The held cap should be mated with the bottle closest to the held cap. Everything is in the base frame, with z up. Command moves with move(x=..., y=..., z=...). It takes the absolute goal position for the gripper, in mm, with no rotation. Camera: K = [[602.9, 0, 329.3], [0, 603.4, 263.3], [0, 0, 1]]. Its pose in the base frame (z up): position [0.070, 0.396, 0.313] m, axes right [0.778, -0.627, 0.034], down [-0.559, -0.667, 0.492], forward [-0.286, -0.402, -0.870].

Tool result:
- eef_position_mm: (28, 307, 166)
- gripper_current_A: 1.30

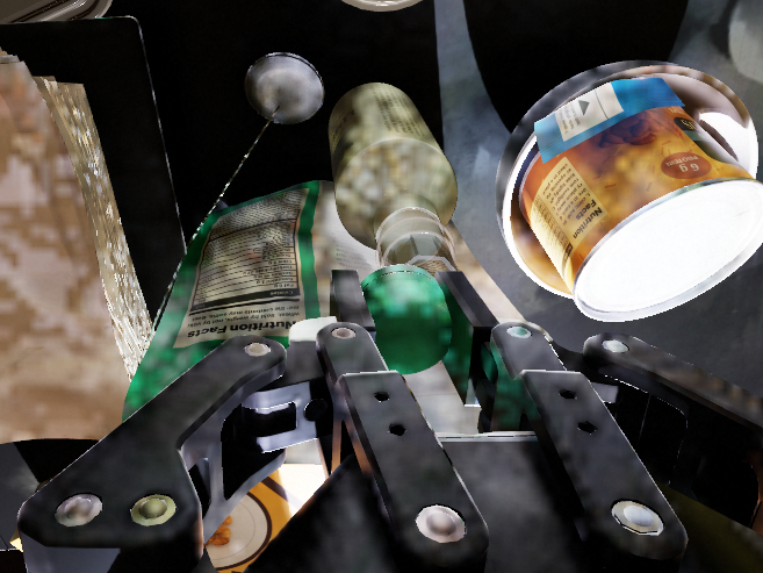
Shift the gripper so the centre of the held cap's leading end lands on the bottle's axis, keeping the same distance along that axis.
move(x=35, y=300, z=166)
